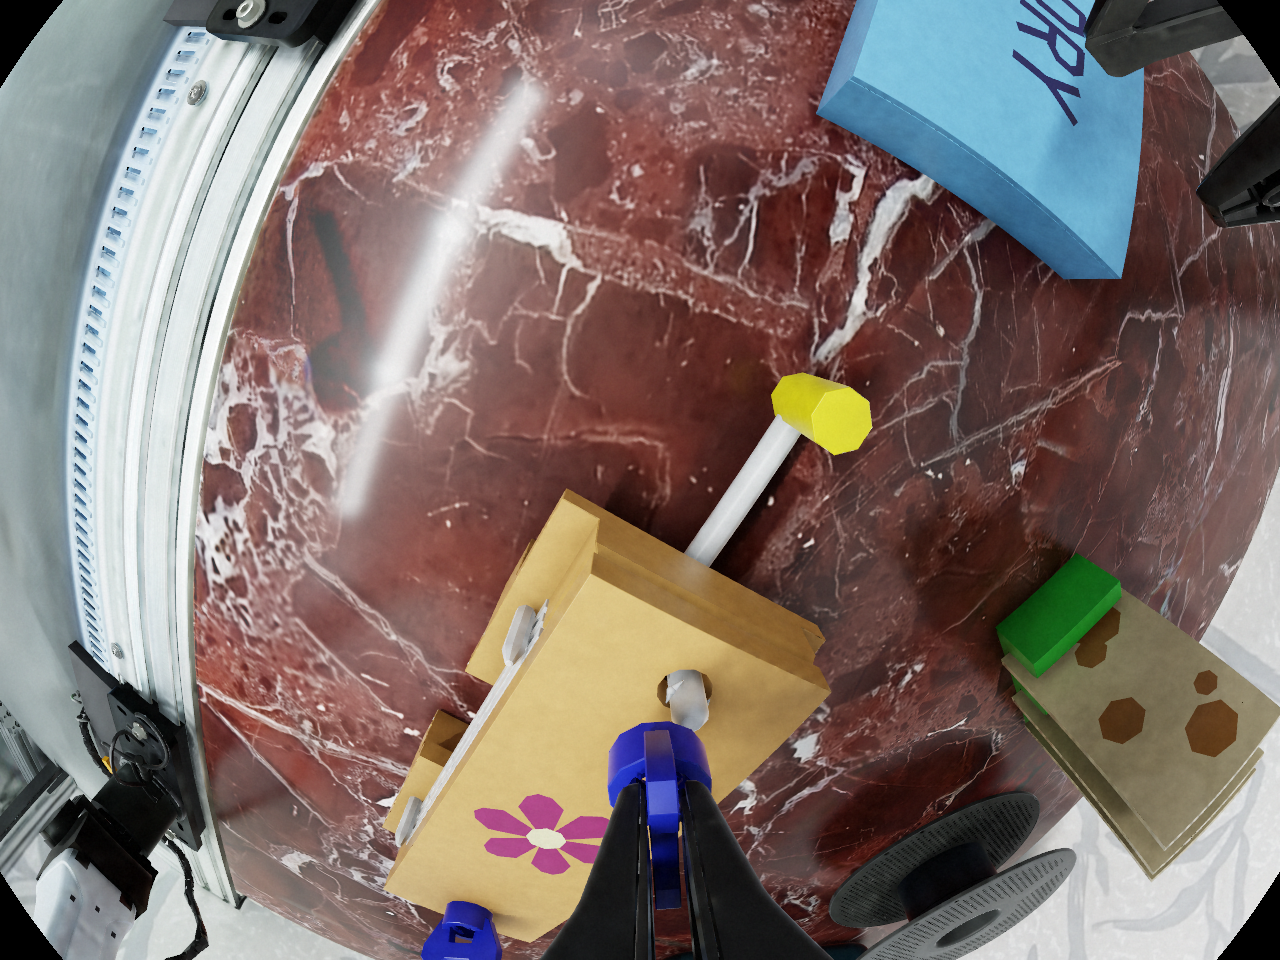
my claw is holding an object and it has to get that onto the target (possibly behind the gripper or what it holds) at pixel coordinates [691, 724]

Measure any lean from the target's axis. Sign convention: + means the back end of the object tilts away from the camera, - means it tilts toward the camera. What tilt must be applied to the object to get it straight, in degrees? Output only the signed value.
+6.2
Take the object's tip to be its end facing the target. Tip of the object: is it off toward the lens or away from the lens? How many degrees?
Away from the lens, 6.2°
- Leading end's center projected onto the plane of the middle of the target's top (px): (655, 726)
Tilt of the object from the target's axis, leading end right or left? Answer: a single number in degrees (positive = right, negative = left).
-1.0
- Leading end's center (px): (657, 756)
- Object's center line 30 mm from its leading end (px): (665, 859)
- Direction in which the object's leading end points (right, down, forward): [-0.02, -0.18, 0.98]
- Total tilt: 6.3°
